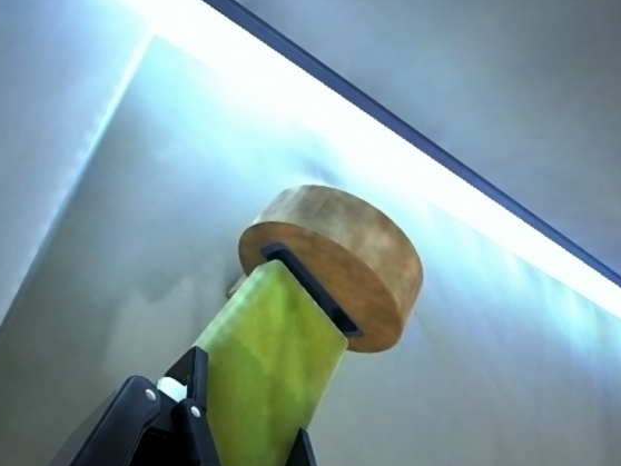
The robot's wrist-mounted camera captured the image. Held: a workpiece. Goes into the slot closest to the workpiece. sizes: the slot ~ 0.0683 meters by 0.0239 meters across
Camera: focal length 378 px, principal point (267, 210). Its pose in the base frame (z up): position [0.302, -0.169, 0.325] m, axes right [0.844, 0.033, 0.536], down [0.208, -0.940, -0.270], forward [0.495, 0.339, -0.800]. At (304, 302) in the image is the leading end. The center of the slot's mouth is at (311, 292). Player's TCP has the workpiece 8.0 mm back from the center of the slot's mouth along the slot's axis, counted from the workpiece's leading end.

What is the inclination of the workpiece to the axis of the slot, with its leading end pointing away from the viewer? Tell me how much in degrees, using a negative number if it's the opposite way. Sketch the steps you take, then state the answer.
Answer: If it were straight, the workpiece would be seen about 63° from end-on
It's seen about 57° from end-on
Its tail end leans 63 - 57 = 6° toward the viewer, so its leading end points away from the viewer
Answer: 6

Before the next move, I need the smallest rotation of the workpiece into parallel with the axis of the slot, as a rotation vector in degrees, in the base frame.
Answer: [4, -3, 2]

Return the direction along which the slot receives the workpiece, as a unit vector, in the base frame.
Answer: [0.62, 0.79, 0.00]

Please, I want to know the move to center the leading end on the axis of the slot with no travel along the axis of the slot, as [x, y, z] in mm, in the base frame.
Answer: [0.3, -0.2, 0.2]

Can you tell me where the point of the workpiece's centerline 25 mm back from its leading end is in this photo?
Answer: (283, 335)

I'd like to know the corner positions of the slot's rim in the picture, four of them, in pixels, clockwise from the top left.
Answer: (263, 255), (285, 247), (360, 331), (333, 332)

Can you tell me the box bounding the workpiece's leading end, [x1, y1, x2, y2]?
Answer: [258, 256, 350, 343]

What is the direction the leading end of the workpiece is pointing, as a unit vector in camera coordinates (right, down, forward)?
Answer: [0.52, -0.55, 0.65]

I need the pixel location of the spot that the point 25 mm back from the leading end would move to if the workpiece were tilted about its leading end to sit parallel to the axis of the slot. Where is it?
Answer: (281, 336)

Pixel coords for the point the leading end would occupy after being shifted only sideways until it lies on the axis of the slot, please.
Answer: (304, 302)

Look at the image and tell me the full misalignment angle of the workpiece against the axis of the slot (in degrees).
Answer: 6
